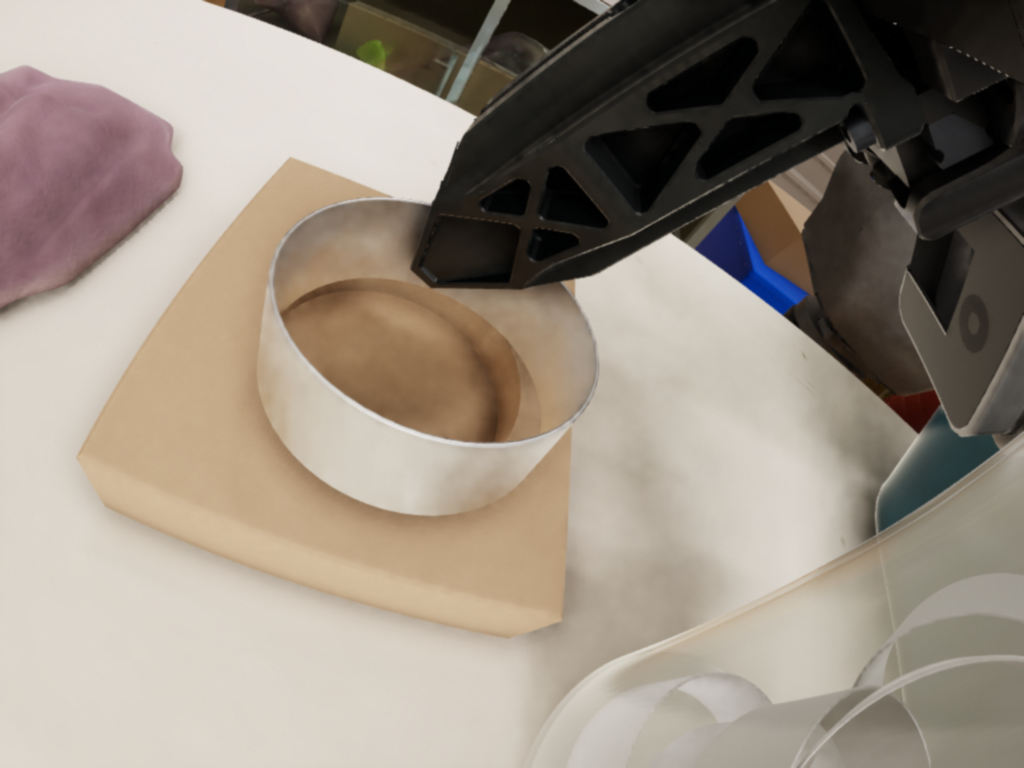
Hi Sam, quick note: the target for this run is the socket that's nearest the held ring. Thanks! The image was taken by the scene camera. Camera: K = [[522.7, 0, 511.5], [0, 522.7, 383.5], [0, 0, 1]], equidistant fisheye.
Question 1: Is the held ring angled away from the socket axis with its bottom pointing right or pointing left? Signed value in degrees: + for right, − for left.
2

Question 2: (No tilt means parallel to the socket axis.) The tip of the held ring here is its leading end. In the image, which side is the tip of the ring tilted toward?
Right

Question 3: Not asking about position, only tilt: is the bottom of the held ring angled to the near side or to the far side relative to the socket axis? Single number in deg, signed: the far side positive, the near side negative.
-5

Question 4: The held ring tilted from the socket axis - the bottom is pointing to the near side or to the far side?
Near side

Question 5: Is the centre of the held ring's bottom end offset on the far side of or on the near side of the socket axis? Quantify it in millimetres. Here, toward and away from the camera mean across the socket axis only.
10 mm to the near side

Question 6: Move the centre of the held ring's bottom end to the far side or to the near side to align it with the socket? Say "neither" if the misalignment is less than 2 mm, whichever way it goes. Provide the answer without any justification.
Far side

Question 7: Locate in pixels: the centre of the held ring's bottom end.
(409, 377)

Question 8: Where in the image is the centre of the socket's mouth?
(397, 354)

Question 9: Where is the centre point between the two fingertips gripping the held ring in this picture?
(425, 266)

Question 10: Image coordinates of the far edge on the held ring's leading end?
(449, 295)

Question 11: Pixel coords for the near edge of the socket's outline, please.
(341, 466)

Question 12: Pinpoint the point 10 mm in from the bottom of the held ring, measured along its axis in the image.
(429, 333)

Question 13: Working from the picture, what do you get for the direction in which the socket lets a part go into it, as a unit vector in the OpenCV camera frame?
[-0.44, 0.54, 0.71]

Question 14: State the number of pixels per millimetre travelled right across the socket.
5.5

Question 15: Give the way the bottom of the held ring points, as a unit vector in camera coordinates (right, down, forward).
[-0.42, 0.62, 0.66]

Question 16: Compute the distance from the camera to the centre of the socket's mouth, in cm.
9.6 cm

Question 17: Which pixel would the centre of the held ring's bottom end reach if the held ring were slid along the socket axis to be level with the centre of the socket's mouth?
(394, 406)

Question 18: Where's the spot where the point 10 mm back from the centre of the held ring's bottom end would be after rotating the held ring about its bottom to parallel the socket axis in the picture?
(430, 338)
